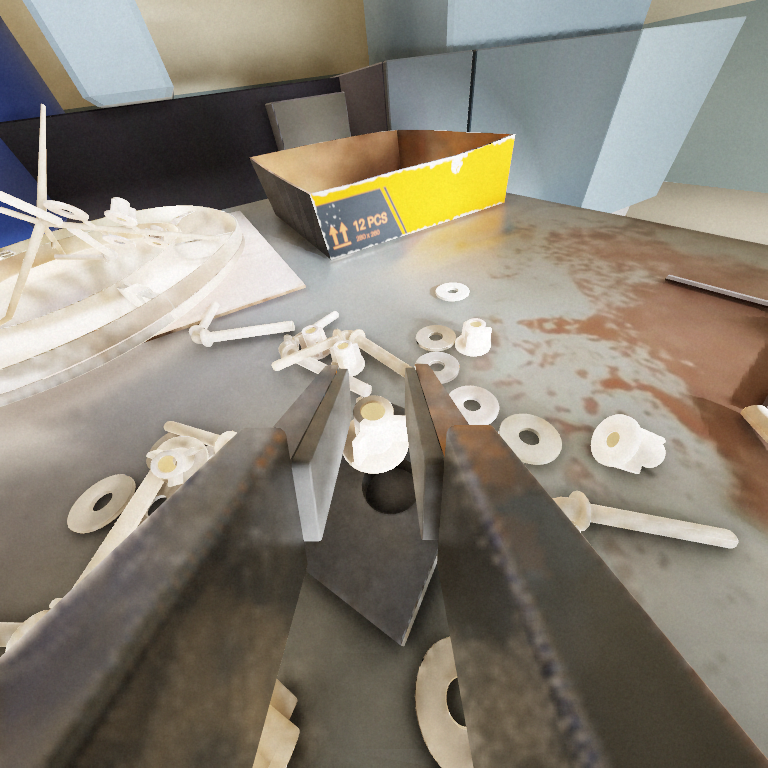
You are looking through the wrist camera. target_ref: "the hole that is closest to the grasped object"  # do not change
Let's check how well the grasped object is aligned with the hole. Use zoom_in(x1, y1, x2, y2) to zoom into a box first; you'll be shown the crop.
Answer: zoom_in(310, 400, 460, 550)
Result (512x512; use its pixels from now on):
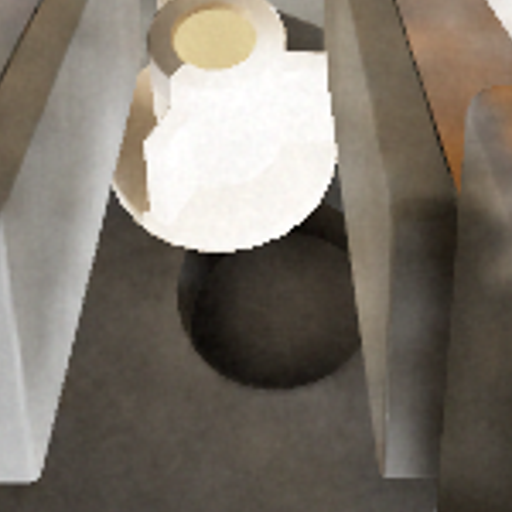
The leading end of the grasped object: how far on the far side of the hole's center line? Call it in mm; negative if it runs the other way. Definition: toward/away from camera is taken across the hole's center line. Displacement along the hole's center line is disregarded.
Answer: 4.1
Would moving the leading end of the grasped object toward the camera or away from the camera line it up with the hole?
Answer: Toward
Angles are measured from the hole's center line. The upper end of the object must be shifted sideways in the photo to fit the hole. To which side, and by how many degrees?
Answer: Left, 5.7°
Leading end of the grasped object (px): (221, 144)
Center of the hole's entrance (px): (277, 284)
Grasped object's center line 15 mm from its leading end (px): (216, 58)
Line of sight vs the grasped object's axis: 31.8 degrees
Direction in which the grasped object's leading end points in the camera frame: [0.01, 0.69, 0.72]
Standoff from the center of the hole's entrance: 26.4 mm
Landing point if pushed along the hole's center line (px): (249, 258)
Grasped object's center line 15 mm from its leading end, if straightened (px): (200, 58)
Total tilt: 5.8 degrees
